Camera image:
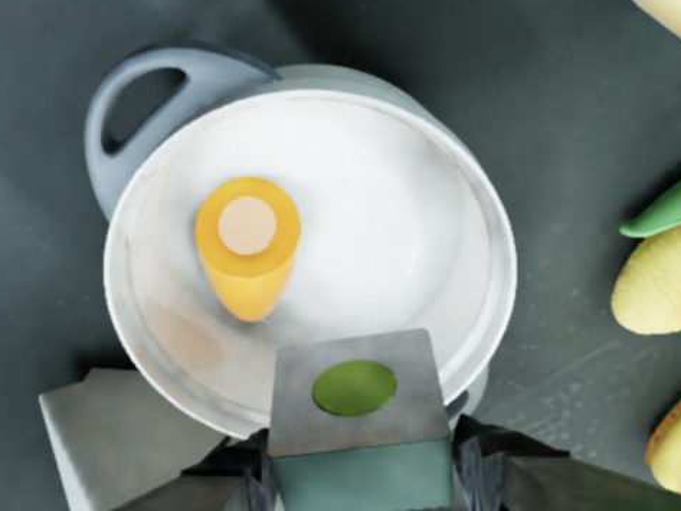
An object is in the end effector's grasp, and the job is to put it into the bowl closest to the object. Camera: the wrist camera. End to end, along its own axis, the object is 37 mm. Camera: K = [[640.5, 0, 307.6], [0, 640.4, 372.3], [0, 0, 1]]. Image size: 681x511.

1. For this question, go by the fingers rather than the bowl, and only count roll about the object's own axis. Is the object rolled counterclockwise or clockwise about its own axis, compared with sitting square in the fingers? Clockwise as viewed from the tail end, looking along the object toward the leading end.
Counterclockwise
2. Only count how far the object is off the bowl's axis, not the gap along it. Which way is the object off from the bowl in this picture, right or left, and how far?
Right, 12 mm
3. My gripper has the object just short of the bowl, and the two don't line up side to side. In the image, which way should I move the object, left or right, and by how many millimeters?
Left, 12 mm
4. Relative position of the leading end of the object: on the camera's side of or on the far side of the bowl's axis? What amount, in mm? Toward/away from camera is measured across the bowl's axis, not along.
Far side, 1 mm
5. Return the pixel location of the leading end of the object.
(356,370)
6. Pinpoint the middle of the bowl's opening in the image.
(309,304)
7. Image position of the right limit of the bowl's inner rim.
(509,298)
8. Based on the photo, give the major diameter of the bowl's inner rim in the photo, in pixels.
401 px
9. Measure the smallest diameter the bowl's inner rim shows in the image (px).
348 px
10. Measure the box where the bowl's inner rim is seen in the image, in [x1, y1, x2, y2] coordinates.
[110, 96, 511, 445]
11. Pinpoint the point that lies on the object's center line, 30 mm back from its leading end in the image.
(362,458)
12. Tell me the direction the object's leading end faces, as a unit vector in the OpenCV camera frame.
[0.02, -0.63, 0.78]
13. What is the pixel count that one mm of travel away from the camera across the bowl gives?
3.0
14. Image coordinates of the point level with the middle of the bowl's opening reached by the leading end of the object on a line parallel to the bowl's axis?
(352,306)
